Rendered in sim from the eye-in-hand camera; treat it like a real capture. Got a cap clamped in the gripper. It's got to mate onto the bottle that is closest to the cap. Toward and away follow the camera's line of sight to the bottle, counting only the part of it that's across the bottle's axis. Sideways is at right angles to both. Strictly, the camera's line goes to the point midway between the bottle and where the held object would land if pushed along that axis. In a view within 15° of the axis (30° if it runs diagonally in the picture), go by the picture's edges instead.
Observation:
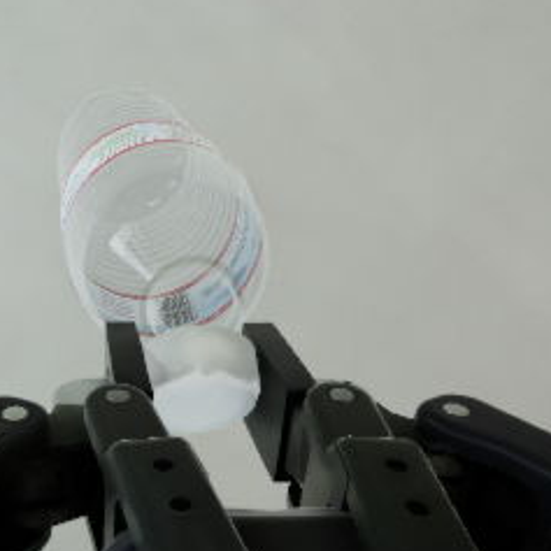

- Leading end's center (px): [192, 362]
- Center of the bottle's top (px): [199, 323]
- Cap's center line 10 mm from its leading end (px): [197, 398]
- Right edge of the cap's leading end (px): [254, 347]
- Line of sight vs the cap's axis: 56 degrees
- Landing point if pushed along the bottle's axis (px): [179, 329]
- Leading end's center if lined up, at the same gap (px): [213, 355]

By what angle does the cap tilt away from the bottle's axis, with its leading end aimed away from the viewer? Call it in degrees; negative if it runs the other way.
-24

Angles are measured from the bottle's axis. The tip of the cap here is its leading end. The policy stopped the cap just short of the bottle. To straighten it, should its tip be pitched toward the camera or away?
Its tip should be pitched away from the camera.

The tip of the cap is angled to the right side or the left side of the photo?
It is angled to the right side.
